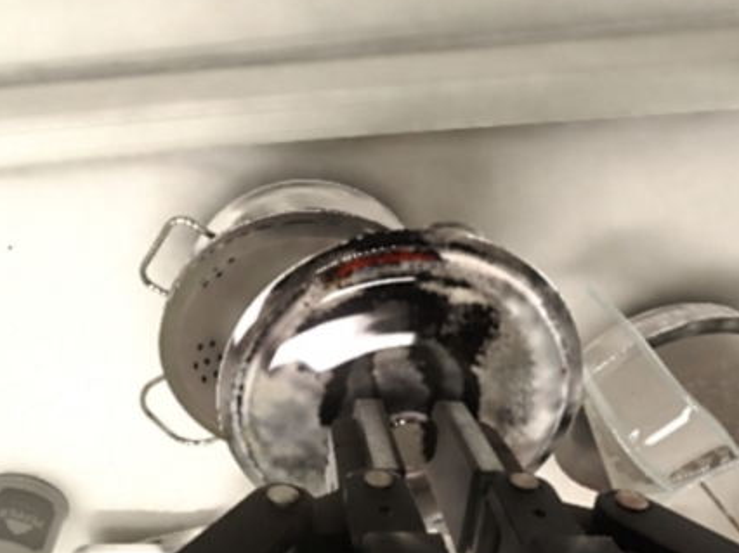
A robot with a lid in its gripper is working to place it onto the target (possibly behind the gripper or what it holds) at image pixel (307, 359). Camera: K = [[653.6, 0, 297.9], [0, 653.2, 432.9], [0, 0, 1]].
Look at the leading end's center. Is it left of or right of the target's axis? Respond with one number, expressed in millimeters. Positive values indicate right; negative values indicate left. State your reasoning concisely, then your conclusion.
Leading end at (397, 404), target at (307, 359)
Gap along the axis ≈ 44.9 mm
Pushed straight on, it lands at (378, 310)
Its miss has a component of 76.6 px right
Scale that way ≈ 3.04 px/mm
Offset = 76.6 / 3.04 = 25.2 mm
Final answer: +25.2
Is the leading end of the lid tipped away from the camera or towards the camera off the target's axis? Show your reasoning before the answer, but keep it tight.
If it were straight, the lid would be seen about 43° from end-on
It's seen about 35° from end-on
Its back end leans 43 - 35 = 8° towards the camera, so its leading end points away from the camera
Final answer: Away
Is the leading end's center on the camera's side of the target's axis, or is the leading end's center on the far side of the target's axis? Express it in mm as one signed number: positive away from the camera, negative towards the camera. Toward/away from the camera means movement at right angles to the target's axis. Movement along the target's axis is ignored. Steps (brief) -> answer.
Leading end at (397, 404), target at (307, 359)
Gap along the axis ≈ 44.9 mm
Pushed straight on, it lands at (378, 310)
Its miss has a component of 39.2 px towards the camera
Scale that way ≈ 2.46 px/mm
Offset = 39.2 / 2.46 = 15.9 mm
Final answer: -15.9
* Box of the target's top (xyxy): [157, 220, 455, 460]
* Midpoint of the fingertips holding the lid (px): (401, 435)
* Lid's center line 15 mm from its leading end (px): (405, 438)
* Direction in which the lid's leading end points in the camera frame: [-0.02, -0.60, 0.80]
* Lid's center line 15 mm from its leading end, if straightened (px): (405, 444)
